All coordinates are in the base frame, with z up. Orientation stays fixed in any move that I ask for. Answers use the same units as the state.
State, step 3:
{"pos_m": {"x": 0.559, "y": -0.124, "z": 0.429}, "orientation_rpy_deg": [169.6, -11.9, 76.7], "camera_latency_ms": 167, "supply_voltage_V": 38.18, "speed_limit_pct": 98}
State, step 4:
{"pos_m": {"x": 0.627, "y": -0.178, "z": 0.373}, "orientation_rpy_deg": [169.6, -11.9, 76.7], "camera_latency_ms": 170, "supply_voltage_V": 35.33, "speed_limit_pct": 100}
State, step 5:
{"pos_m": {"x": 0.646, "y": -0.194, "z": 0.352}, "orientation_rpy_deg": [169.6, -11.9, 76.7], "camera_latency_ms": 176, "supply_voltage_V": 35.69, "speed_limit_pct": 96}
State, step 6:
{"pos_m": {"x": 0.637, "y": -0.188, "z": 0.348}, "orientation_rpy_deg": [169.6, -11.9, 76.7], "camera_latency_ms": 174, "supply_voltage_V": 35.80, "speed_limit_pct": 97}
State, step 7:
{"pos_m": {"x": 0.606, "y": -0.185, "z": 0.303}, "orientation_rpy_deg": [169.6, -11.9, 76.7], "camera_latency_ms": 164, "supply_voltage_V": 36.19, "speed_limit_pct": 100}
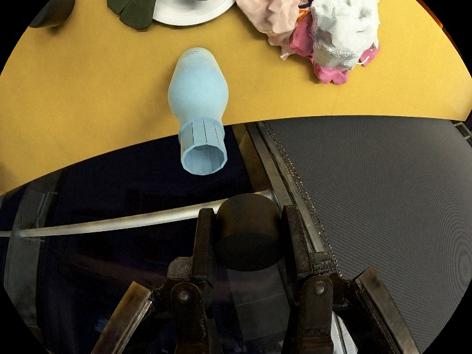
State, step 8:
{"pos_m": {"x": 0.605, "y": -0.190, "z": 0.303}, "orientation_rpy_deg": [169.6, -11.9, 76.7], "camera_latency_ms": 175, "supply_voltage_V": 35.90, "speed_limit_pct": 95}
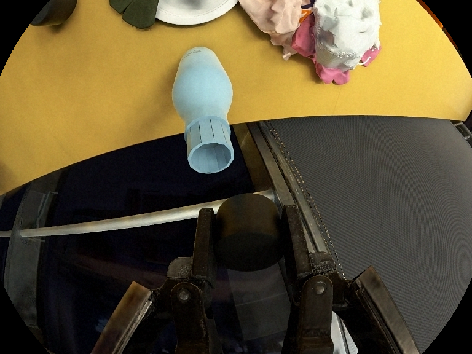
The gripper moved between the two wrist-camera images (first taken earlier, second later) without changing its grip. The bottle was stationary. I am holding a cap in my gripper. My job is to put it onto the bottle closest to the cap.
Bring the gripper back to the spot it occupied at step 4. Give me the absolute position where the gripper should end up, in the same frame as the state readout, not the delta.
{"x": 0.627, "y": -0.178, "z": 0.373}

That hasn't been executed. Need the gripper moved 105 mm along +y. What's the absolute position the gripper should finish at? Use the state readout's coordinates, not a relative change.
{"x": 0.605, "y": -0.085, "z": 0.303}
